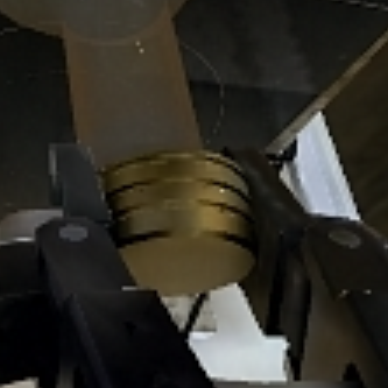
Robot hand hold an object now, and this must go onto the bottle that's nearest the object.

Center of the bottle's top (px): (141, 165)
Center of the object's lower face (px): (164, 188)
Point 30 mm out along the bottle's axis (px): (168, 310)
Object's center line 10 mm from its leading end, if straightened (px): (173, 234)
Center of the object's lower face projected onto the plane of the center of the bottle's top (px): (159, 163)
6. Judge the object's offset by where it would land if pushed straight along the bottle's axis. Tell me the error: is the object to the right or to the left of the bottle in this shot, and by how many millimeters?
To the right, 3.5 millimeters
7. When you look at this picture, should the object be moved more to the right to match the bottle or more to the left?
left
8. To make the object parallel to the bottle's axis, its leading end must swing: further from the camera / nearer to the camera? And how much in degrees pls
1.3° further
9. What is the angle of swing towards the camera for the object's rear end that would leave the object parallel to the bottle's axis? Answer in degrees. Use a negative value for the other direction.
1.3
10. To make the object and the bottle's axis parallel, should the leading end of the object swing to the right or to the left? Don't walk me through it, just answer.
Left
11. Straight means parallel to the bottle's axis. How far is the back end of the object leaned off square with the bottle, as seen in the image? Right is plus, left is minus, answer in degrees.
-3.7°
